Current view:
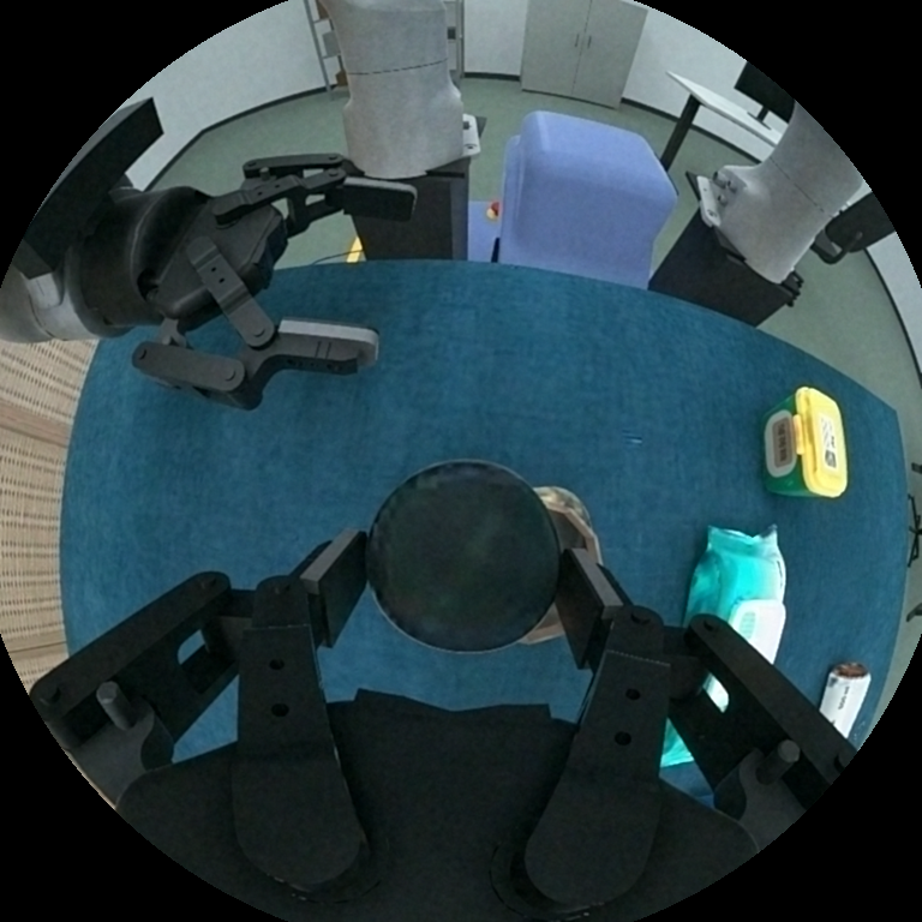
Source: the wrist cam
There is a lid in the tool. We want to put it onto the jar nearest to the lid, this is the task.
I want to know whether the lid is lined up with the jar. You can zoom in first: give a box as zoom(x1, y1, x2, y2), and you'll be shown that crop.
zoom(270, 370, 680, 780)
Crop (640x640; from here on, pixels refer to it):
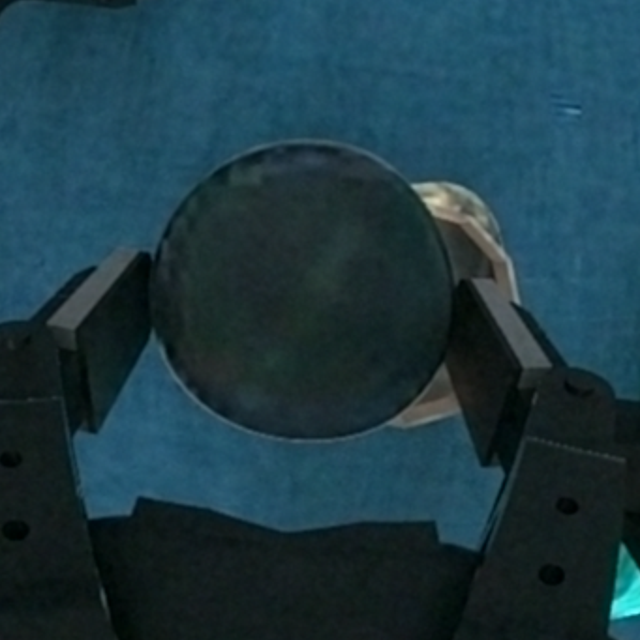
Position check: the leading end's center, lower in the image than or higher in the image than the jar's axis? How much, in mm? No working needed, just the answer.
10 mm higher
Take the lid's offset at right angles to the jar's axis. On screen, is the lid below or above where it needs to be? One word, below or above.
above
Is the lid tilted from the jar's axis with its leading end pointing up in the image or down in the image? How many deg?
16° up
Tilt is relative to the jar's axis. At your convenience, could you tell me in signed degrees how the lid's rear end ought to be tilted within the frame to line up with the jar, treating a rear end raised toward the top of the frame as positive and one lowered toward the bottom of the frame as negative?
+16°
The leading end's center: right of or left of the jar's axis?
left
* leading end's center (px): (306,288)
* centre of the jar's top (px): (412,317)
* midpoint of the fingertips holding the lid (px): (301,308)
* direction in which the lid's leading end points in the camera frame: [0.03, -0.09, 1.00]
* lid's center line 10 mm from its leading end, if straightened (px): (306,292)
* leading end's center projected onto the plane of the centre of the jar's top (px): (305,282)
